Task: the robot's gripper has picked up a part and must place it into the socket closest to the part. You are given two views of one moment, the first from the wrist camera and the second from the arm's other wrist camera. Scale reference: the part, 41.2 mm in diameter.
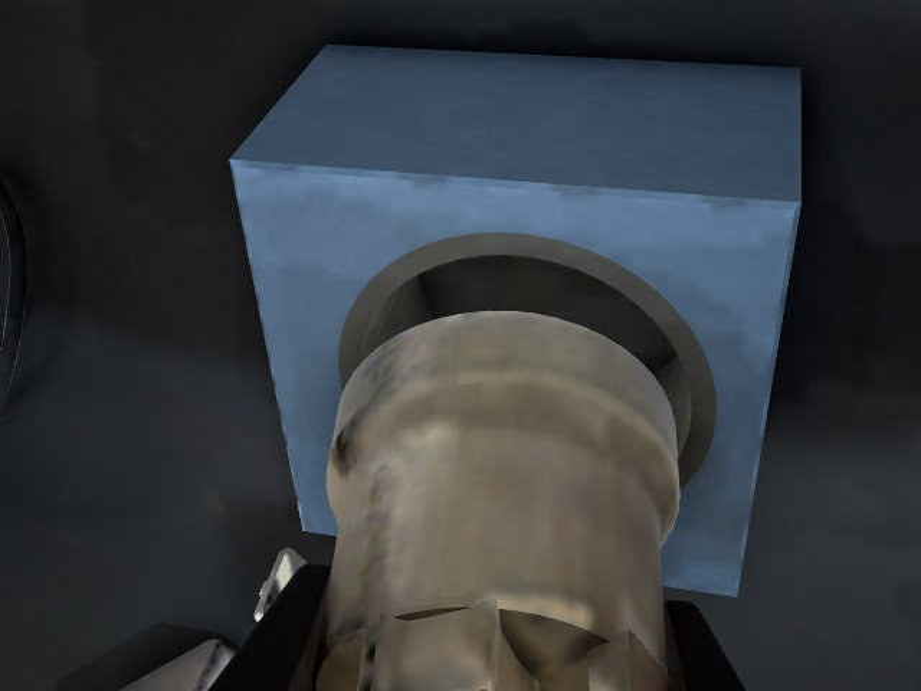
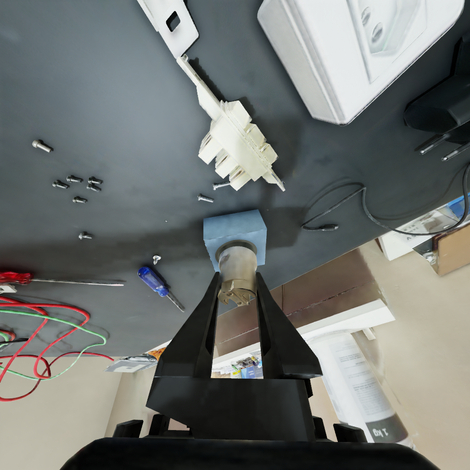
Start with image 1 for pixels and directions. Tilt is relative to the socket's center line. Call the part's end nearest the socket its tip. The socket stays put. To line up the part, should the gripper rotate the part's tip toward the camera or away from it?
Rotate the tip 2° away from the camera.

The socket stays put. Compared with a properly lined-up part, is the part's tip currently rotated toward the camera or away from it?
The tip is rotated 2° toward the camera.

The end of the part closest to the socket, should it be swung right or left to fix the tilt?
It should be swung right.

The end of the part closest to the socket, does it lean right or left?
It leans left.

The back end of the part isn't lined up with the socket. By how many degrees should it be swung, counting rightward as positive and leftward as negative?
-10°
